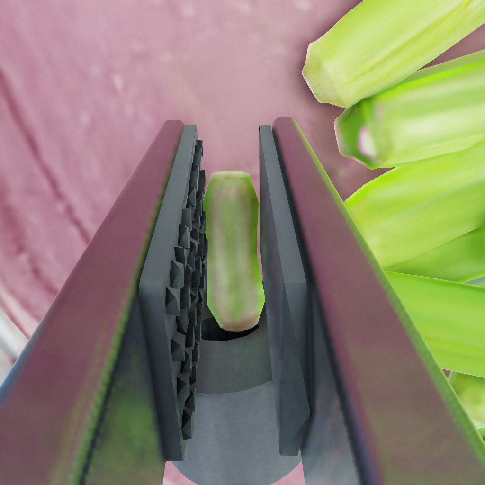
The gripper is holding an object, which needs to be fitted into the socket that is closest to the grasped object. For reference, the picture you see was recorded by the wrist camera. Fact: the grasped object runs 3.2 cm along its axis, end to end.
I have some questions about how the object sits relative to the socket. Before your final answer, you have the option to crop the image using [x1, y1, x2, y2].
[90, 110, 360, 380]
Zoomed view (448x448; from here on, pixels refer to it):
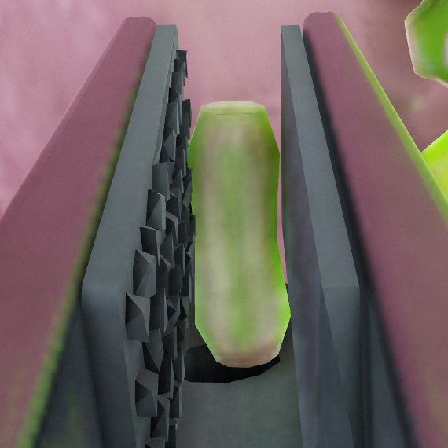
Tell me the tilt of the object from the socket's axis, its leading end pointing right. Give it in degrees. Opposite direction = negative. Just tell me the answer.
-0.9
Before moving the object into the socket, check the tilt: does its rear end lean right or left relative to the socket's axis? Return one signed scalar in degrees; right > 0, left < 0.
0.9
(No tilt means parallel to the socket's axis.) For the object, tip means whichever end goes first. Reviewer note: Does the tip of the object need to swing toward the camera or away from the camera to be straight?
The tip needs to swing 6.1° away from the camera.
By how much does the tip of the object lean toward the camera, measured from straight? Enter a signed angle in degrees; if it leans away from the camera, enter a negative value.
6.1°
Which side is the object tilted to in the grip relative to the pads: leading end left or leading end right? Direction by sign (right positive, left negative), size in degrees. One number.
3.6
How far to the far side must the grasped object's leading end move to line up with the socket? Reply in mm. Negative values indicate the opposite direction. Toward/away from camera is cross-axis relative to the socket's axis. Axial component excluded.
0.6
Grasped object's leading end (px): [246, 353]
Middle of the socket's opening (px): [224, 360]
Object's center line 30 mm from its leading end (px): [221, 122]
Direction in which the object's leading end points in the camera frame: [0.09, 0.91, 0.42]
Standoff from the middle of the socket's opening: 1.1 mm
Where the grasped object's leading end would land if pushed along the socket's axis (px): [247, 360]
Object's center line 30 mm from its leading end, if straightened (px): [219, 133]
